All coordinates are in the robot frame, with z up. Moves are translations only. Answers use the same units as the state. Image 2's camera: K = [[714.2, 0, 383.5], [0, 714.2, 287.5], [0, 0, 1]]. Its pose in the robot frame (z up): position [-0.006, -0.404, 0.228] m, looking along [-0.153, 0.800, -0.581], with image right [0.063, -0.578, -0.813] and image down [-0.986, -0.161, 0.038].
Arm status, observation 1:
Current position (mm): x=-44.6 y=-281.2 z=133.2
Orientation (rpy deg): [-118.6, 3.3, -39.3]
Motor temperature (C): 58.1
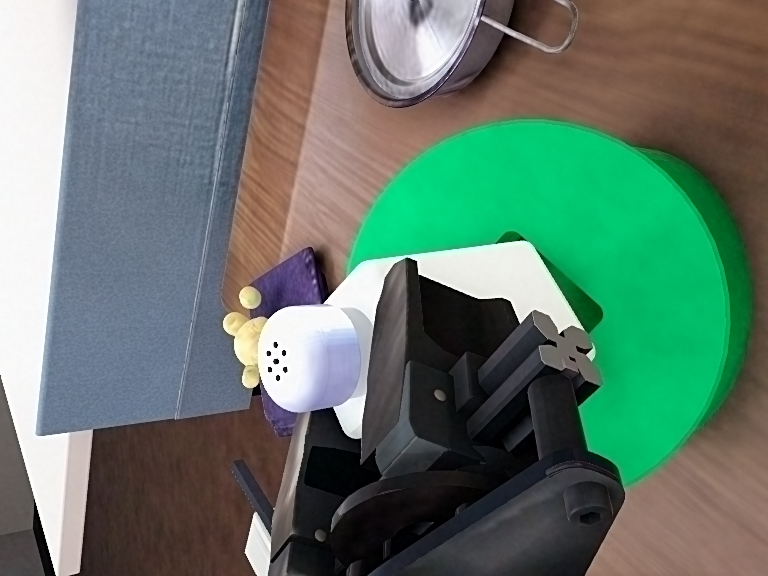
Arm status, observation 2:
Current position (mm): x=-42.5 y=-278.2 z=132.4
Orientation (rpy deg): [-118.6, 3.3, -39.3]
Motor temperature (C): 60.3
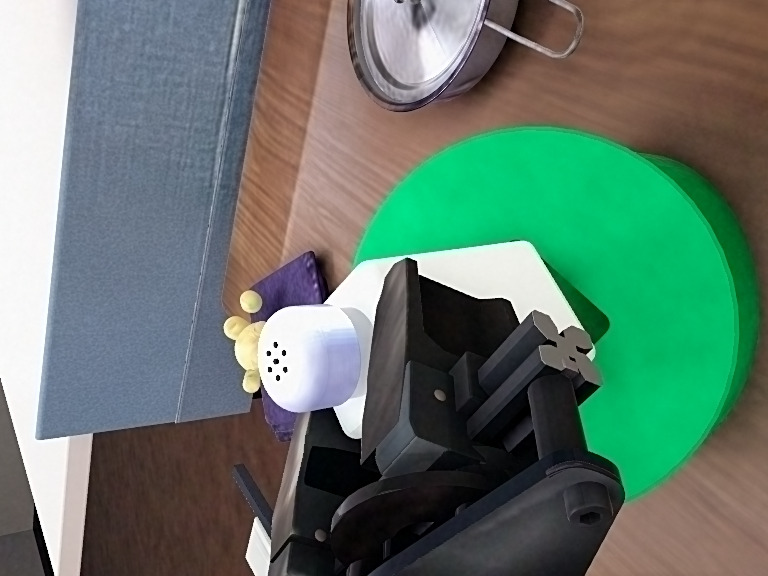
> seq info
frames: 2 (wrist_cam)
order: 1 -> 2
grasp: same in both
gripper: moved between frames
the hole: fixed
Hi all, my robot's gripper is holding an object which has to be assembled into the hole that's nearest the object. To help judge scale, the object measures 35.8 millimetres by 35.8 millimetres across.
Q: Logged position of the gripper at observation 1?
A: x=-44.6 y=-281.2 z=133.2
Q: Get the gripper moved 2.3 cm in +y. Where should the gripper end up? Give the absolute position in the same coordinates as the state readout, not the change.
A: x=-42.5 y=-255.2 z=132.4
